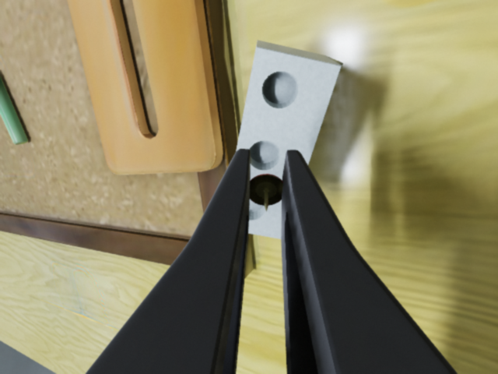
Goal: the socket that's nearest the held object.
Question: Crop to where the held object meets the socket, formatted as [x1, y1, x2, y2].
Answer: [180, 60, 360, 240]
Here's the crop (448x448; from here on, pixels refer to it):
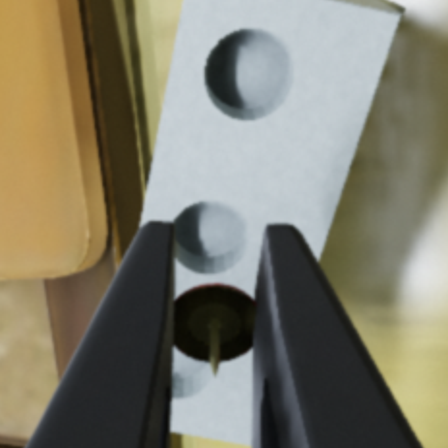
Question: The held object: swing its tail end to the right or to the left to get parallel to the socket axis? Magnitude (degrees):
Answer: Right, 1°
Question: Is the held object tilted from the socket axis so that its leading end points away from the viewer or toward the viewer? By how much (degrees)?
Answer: Toward, 8°
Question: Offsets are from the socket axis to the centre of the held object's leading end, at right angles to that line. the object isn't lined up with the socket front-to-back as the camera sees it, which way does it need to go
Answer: back, away from the camera
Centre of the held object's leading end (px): (214, 312)
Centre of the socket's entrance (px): (208, 238)
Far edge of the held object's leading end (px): (215, 346)
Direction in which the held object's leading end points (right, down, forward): [0.04, -0.61, 0.79]
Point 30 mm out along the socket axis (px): (211, 339)
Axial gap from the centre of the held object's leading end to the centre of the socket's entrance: 3.35 cm
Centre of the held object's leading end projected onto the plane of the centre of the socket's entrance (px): (210, 203)
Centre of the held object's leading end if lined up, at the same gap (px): (211, 355)
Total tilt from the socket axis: 8°
